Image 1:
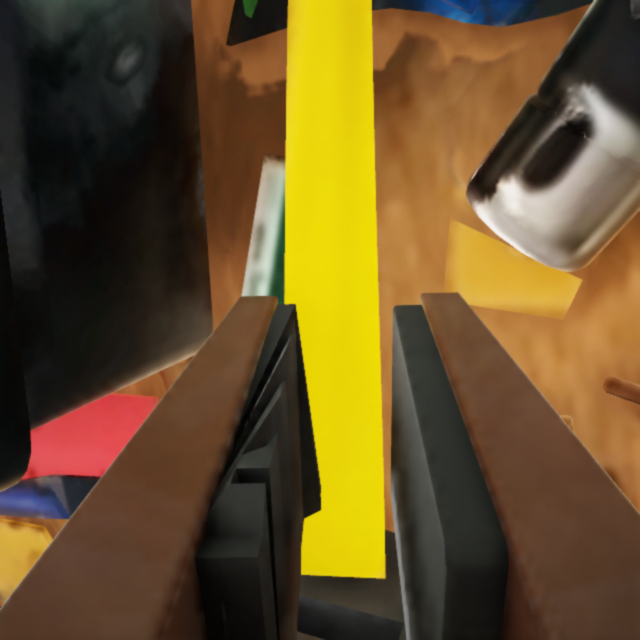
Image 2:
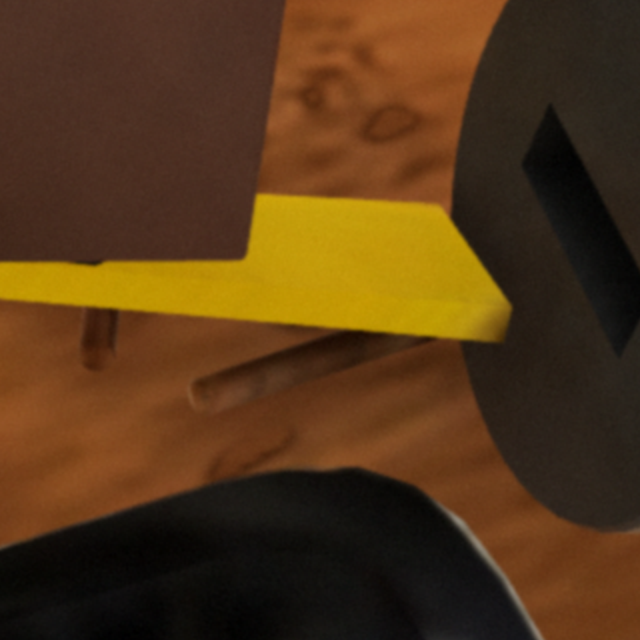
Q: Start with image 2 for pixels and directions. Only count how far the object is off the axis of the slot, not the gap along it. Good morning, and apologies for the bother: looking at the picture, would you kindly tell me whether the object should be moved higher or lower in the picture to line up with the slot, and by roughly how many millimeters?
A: Higher, by 3.1 mm
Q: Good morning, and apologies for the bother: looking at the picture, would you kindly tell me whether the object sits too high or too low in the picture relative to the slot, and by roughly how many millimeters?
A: Too low, by 3.1 mm
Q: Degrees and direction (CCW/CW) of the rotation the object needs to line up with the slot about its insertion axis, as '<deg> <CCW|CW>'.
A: 18 CW
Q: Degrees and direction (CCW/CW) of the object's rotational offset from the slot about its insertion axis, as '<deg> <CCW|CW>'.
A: 18 CCW
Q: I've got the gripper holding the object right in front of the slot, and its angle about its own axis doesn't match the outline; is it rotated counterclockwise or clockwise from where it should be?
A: It's rotated 18° counterclockwise from where it should be.
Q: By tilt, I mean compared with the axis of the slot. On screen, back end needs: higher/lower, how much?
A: Lower, 2°
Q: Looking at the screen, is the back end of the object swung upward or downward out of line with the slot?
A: upward
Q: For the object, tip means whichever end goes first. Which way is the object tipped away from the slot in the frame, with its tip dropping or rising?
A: dropping
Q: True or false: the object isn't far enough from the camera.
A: False
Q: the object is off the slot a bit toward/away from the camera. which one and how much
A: away, 1.4 mm
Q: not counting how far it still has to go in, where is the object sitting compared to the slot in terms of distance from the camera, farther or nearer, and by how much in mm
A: farther, 1.4 mm
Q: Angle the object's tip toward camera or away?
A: away
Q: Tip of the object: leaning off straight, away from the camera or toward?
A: Toward
